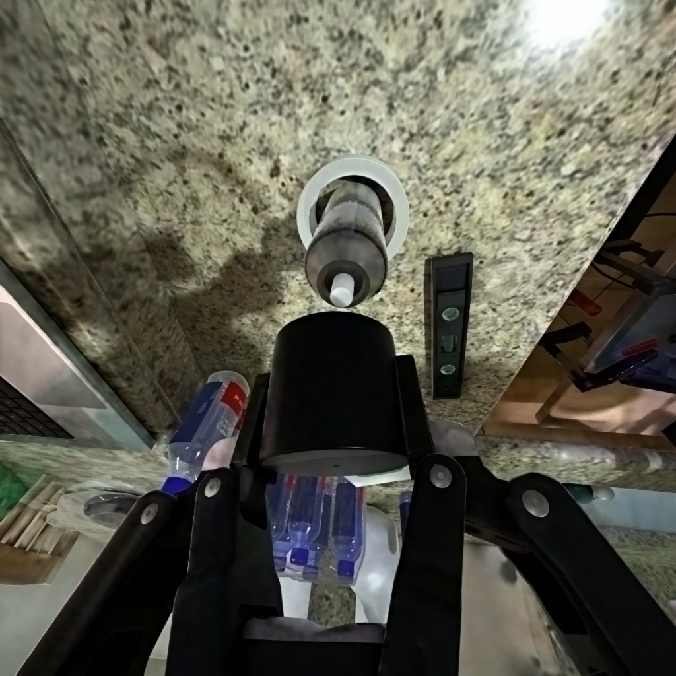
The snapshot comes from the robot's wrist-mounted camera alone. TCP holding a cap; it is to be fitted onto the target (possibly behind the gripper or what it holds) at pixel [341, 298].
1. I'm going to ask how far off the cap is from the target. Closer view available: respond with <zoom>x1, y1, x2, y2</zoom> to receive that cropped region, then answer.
<zoom>220, 260, 430, 470</zoom>
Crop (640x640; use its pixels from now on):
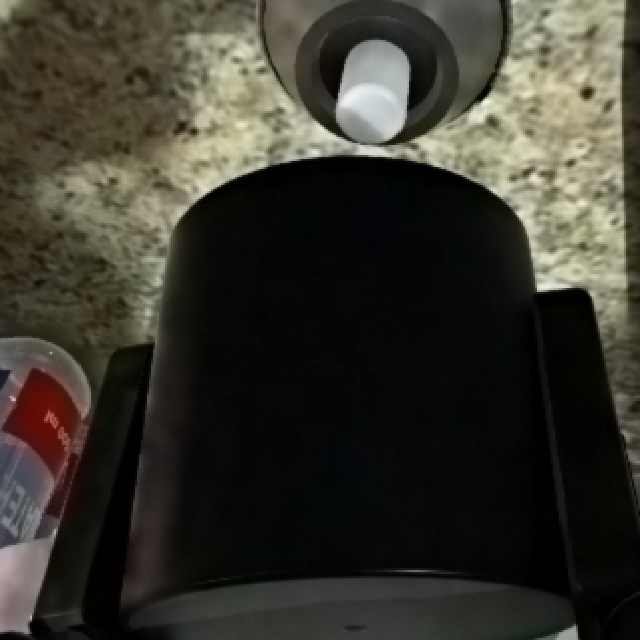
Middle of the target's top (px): (370, 117)
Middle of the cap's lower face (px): (349, 270)
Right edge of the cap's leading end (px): (524, 275)
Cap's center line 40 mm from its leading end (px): (354, 561)
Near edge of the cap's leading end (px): (374, 153)
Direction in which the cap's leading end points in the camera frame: [-0.02, -0.82, 0.57]
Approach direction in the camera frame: [0.09, -0.64, 0.76]
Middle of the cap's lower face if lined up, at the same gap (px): (352, 239)

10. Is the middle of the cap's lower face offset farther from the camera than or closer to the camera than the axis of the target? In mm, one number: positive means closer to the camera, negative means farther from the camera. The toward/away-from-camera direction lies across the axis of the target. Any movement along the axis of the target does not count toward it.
-6

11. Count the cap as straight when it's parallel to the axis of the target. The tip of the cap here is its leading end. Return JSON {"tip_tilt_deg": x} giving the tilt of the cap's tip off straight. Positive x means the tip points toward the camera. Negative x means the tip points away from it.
{"tip_tilt_deg": 15}

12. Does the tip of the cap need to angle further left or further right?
Further right
